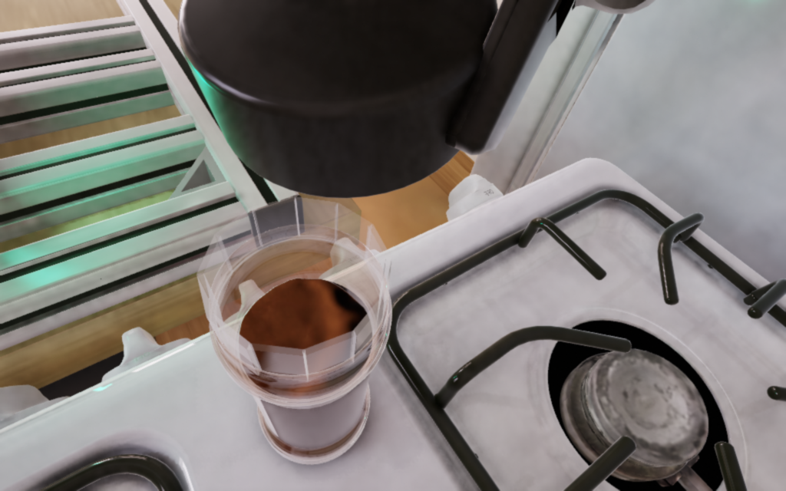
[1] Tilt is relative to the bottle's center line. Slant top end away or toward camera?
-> away
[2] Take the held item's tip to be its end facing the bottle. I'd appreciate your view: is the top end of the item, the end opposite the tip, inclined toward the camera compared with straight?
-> Yes
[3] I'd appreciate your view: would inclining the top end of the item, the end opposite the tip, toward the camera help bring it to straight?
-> No
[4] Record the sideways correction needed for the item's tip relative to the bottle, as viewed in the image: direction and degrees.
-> Left, 8°
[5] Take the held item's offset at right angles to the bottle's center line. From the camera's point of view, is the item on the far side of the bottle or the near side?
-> The far side
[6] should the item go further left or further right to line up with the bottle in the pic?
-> further left
